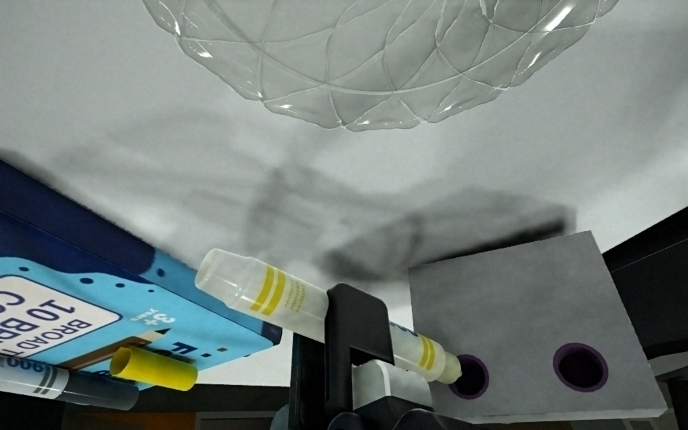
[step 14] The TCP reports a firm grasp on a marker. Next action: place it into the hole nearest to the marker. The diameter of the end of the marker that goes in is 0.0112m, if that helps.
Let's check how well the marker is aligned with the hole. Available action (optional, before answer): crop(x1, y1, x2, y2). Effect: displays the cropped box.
crop(380, 310, 500, 430)
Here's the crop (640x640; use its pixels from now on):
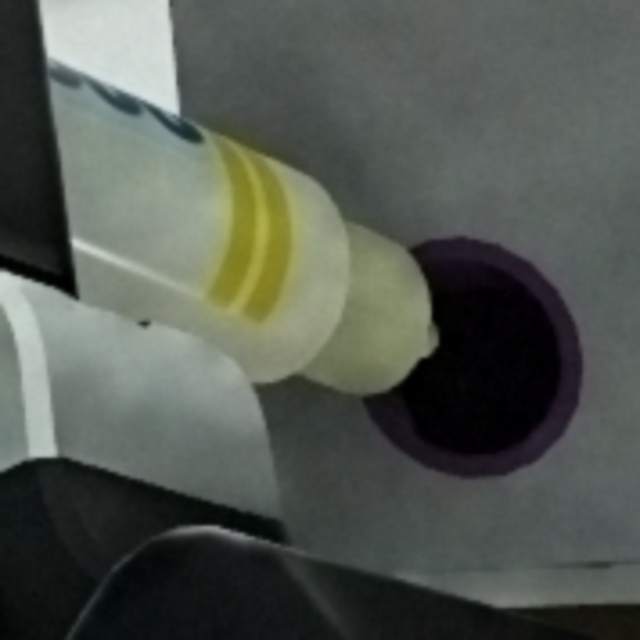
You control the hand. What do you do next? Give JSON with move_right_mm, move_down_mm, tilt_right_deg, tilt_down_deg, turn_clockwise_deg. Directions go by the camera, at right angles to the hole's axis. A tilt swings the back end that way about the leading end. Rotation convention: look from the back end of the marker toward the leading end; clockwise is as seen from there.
{"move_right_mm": 0.1, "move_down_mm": -1.4, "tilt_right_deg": 22, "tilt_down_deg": 5, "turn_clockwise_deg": 0}
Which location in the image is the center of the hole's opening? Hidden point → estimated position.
[463, 354]
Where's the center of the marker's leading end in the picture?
[429, 340]
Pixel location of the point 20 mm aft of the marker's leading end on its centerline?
[258, 269]
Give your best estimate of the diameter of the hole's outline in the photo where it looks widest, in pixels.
203 px
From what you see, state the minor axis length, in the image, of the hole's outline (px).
183 px
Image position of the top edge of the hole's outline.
[445, 258]
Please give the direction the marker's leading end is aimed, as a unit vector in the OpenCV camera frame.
[0.75, 0.46, 0.47]
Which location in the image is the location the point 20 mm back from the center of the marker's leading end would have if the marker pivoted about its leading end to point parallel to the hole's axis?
[361, 279]
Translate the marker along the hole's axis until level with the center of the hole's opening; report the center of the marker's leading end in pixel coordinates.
[464, 372]
